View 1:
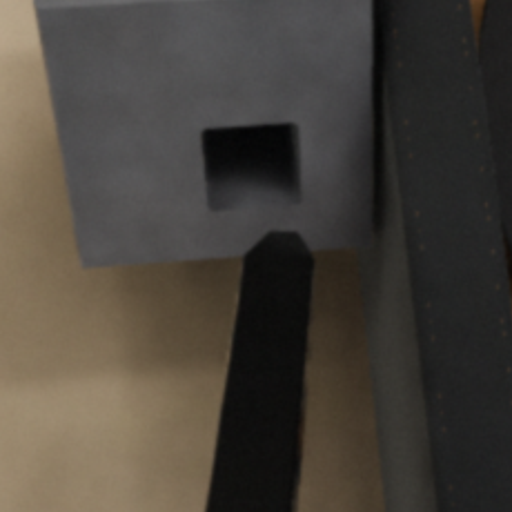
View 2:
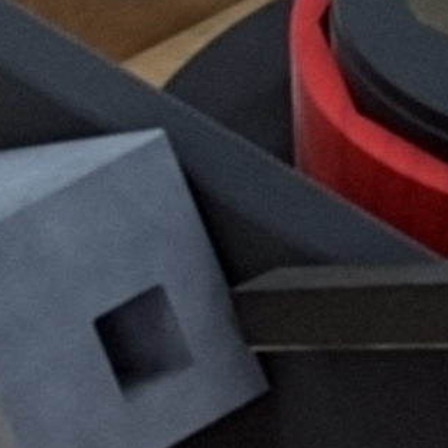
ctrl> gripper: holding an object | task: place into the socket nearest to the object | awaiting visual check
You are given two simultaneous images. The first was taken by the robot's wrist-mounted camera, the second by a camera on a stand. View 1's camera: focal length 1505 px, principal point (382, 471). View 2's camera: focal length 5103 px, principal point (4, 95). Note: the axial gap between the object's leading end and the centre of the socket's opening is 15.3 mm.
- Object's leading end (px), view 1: (283, 243)
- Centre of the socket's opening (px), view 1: (252, 167)
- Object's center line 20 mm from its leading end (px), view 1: (266, 389)
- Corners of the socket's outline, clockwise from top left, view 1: (200, 129), (298, 122), (302, 204), (208, 211)
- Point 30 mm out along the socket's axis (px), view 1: (277, 371)
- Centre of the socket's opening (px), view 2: (144, 343)
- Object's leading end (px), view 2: (237, 309)
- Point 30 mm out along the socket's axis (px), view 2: (318, 329)
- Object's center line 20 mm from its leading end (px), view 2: (330, 306)
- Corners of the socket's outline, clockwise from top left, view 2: (90, 320), (161, 280), (196, 365), (126, 405)
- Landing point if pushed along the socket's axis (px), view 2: (150, 317)
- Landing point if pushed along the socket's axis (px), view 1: (270, 148)

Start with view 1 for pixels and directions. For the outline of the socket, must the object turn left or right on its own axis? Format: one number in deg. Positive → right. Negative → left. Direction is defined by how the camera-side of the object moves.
-2

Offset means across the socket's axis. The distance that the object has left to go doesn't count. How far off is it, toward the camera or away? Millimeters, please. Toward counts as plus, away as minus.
+2 mm

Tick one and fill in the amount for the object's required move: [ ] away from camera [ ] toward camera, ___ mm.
Away from camera, 2 mm

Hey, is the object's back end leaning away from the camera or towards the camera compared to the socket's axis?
Towards

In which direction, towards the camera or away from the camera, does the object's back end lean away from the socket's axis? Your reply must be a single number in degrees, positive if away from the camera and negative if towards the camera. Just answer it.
-2

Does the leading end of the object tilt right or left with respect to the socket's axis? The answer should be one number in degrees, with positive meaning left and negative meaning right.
-8

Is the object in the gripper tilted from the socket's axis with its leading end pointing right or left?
Right
